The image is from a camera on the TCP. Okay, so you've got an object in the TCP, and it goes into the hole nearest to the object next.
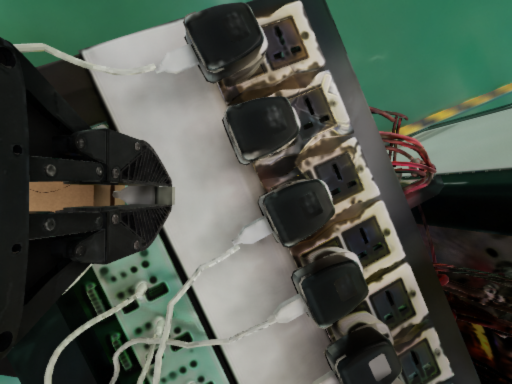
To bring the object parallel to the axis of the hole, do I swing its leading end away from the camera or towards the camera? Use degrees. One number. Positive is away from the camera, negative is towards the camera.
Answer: -22

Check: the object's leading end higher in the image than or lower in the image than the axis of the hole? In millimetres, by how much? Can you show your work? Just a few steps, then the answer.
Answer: Leading end at (114, 194), hole at (112, 196)
Gap along the axis ≈ 3.6 mm
Pushed straight in, it lands at (109, 194)
Its miss has a component of 2.4 px up in the image
Scale that way ≈ 1.41 px/mm
Offset = 2.4 / 1.41 = 1.7 mm
Answer: higher, 1.7 mm

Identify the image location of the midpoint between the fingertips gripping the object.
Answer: (154, 195)

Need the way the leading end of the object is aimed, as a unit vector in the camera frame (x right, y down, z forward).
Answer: [-0.99, -0.02, 0.14]

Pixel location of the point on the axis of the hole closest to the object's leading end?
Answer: (117, 196)
